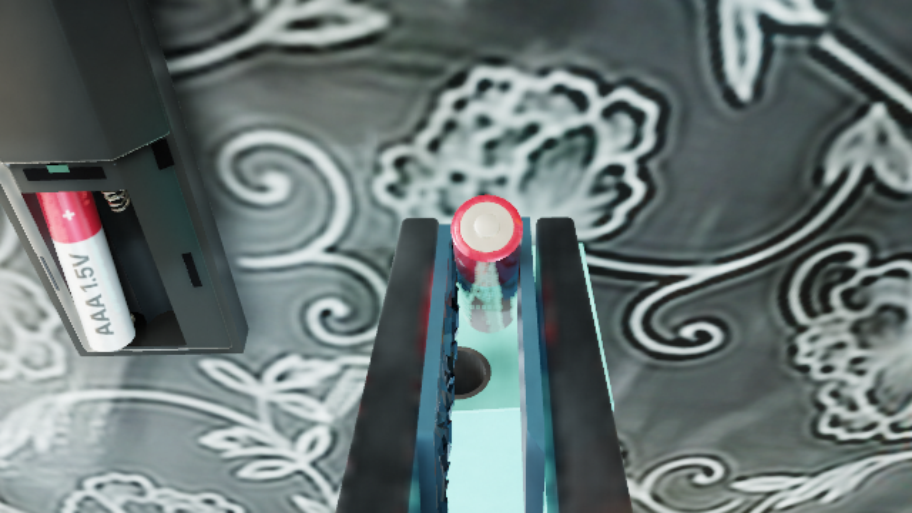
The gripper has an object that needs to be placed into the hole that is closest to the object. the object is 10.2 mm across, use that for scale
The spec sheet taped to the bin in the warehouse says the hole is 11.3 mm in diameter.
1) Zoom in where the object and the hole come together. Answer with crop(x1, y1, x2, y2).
crop(340, 123, 730, 513)
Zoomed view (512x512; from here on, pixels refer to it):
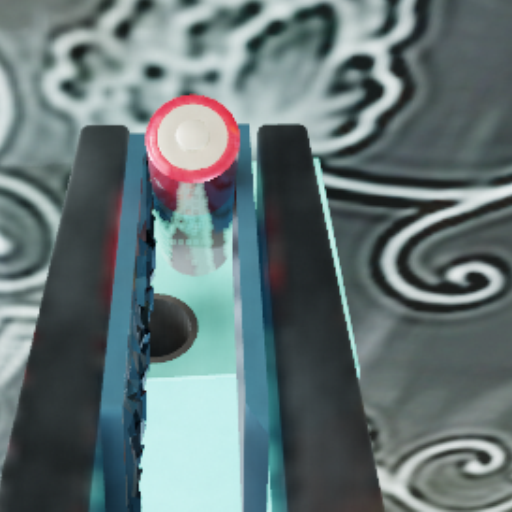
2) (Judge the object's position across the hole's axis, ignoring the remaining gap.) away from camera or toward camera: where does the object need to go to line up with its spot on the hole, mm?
away from camera, 1 mm
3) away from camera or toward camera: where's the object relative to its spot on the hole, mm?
toward camera, 1 mm
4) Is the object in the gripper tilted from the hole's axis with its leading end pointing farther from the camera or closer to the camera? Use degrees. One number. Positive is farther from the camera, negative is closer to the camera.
+27
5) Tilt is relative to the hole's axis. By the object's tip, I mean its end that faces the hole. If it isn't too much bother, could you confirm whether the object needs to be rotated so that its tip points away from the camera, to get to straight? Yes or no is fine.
No
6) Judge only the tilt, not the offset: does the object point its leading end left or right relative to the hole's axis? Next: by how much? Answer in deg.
right, 1°
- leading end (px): [195, 242]
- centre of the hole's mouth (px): [153, 327]
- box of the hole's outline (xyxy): [117, 299, 190, 357]
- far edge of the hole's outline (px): [153, 298]
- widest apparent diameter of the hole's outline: 74 px
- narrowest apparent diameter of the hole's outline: 58 px
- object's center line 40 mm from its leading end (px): [192, 147]
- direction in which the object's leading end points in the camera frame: [0.04, 0.31, 0.95]
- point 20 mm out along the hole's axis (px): [148, 240]
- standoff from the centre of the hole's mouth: 20 mm
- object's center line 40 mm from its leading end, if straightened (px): [191, 17]
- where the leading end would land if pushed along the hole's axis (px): [197, 329]
